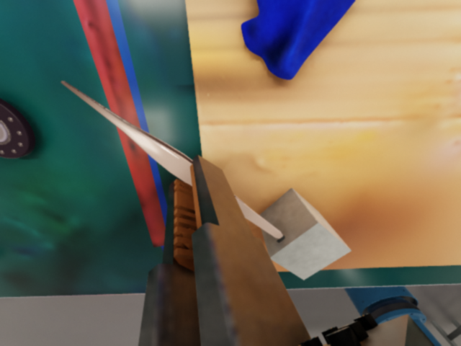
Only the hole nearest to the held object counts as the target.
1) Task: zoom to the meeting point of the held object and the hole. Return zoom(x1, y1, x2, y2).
zoom(240, 180, 340, 280)
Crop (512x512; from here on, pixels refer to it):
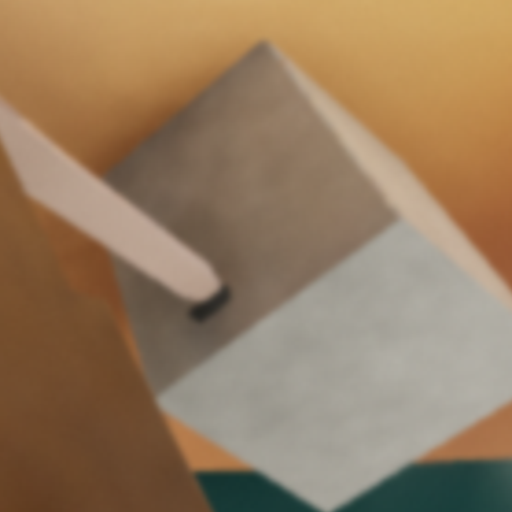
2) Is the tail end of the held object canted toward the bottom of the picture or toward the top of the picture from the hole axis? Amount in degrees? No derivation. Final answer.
0°
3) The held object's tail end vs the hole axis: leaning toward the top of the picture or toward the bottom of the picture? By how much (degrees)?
0°
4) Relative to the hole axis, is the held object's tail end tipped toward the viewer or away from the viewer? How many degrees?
3° toward
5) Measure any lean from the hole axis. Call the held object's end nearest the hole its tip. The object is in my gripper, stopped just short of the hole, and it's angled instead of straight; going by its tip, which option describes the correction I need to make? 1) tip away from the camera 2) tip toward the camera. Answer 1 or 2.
2
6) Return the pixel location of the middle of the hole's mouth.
(209, 305)
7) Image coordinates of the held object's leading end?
(208, 289)
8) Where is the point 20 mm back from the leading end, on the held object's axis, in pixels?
(109, 218)
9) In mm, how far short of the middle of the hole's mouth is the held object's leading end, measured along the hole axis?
1 mm
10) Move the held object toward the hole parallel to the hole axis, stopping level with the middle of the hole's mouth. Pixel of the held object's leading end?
(215, 294)
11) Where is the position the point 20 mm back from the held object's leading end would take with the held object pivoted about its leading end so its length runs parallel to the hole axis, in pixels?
(104, 214)
